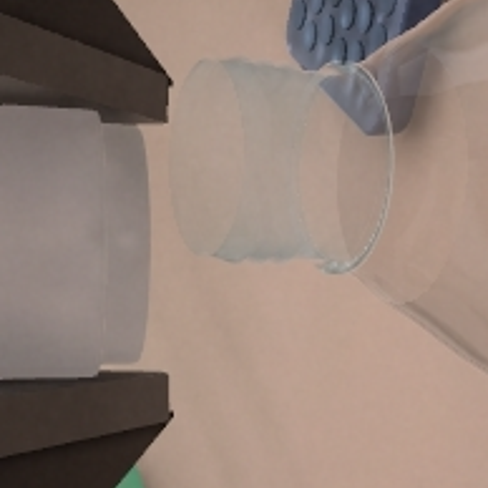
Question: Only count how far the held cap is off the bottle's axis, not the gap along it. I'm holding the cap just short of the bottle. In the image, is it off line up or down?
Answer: down
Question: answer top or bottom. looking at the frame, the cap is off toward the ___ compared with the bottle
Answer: bottom
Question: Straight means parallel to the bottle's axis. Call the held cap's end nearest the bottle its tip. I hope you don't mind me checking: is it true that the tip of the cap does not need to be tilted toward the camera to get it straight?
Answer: Yes
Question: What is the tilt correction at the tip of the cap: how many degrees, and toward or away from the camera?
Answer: 13° away from the camera
